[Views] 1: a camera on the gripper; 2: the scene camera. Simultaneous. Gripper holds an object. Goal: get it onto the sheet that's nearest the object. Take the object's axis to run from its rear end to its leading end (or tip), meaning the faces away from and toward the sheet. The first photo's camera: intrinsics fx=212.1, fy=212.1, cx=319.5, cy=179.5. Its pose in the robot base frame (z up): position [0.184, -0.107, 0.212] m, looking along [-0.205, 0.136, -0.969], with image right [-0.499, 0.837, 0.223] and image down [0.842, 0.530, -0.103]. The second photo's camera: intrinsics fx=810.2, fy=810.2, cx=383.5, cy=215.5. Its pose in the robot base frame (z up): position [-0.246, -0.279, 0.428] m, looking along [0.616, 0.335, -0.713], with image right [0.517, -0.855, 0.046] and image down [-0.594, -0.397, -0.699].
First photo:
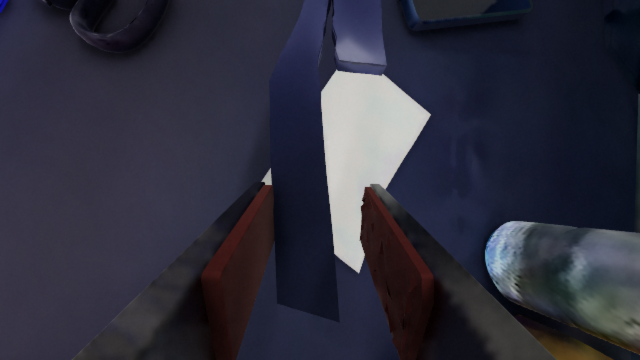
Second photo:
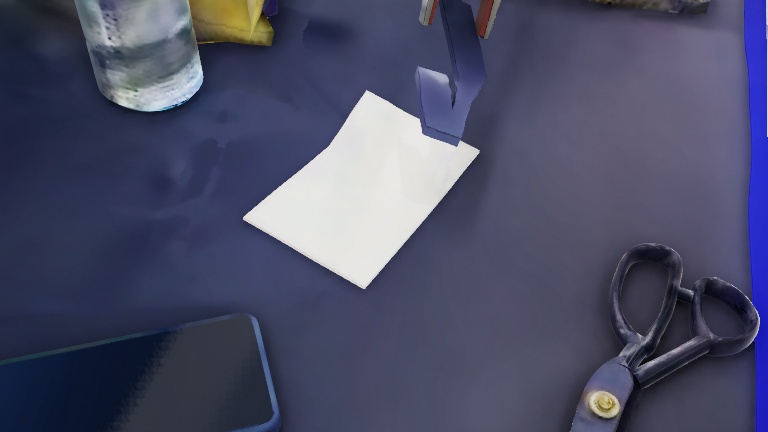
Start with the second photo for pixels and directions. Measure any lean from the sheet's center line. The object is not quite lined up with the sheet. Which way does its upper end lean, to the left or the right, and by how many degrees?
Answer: To the right, 13°
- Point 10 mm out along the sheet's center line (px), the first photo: (358, 151)
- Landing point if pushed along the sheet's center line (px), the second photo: (438, 174)
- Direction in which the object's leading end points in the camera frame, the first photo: [0.00, 0.11, 0.99]

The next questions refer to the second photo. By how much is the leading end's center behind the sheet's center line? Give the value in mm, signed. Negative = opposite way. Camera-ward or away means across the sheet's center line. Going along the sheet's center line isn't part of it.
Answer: 9.2

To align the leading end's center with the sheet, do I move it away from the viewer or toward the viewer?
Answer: Toward
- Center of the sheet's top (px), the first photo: (354, 153)
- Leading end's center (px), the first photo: (321, 111)
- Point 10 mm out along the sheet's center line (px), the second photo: (367, 166)
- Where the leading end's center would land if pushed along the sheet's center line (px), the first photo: (296, 157)
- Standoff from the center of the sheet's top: 89.7 mm
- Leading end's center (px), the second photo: (452, 68)

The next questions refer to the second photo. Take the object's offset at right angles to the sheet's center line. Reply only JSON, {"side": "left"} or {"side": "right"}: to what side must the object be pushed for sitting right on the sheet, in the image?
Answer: {"side": "left"}
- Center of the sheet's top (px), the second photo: (367, 177)
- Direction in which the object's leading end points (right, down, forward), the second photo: [-0.27, 0.67, 0.70]

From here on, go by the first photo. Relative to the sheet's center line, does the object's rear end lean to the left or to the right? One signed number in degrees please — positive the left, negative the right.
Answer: 13

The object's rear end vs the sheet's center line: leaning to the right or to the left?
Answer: Left
